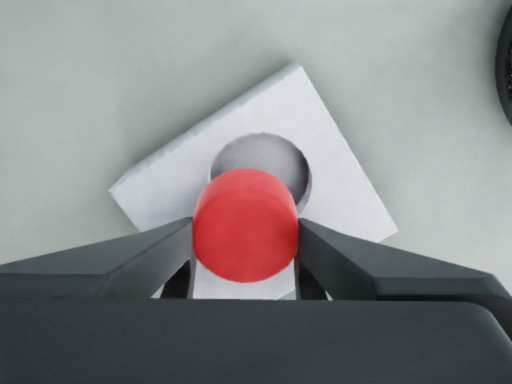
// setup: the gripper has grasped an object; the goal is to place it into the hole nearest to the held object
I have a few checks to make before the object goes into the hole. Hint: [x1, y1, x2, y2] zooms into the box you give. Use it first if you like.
[80, 60, 350, 330]
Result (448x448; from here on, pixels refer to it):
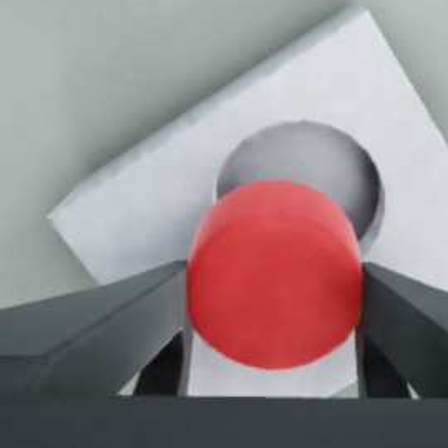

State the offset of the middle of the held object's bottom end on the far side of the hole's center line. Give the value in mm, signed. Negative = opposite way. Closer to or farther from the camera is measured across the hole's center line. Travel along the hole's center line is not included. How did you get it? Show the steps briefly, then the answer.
Leading end at (275, 257), hole at (298, 205)
Gap along the axis ≈ 11.2 mm
Pushed straight in, it lands at (276, 237)
Its miss has a component of 31.2 px further from the camera
Scale that way ≈ 4.88 px/mm
Offset = 31.2 / 4.88 = 6.4 mm
So: +6.4

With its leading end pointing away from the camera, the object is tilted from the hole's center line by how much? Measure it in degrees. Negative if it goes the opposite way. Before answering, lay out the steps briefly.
If it were straight, the object would be seen about 20° from end-on
It's seen about 27° from end-on
Its tail end leans 27 - 20 = 7° further from the camera, so its leading end points nearer to the camera
So: -7

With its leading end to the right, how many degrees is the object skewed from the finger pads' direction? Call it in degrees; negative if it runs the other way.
0

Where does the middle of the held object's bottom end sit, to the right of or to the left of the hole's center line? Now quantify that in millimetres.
Left, 4.4 mm
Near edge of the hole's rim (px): (298, 119)
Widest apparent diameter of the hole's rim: 174 px
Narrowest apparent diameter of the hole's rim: 166 px
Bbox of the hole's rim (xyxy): [211, 120, 385, 286]
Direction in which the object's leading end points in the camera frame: [0.00, -0.40, 0.91]
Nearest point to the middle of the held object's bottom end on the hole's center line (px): (299, 223)
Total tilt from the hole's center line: 6°
